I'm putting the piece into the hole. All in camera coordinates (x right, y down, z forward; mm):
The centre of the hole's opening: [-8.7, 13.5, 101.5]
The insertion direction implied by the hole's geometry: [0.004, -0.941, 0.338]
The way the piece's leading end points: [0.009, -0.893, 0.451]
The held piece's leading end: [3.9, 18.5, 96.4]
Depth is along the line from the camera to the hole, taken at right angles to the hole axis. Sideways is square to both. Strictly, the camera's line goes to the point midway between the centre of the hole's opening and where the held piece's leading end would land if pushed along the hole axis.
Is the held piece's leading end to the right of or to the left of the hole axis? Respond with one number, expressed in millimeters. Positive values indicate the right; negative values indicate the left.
12.5

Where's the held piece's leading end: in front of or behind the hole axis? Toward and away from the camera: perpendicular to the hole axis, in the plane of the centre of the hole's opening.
In front

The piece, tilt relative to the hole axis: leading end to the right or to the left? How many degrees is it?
0°

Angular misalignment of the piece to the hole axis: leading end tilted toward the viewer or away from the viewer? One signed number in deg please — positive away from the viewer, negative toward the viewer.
7
